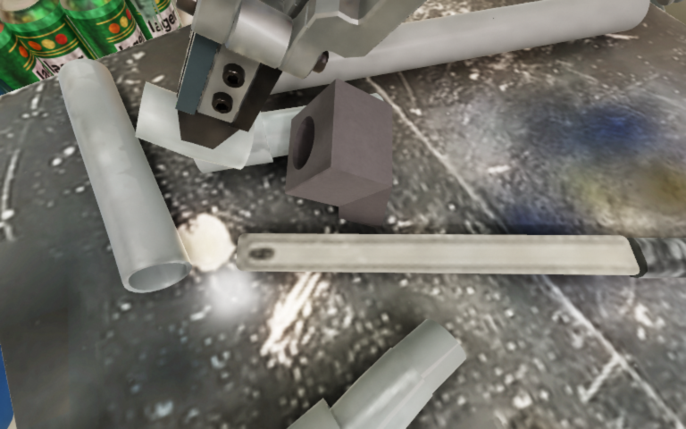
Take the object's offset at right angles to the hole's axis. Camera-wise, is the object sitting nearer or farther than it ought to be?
farther
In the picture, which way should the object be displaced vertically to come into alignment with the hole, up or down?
Up
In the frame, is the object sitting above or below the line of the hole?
Below
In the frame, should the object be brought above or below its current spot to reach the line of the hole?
Above
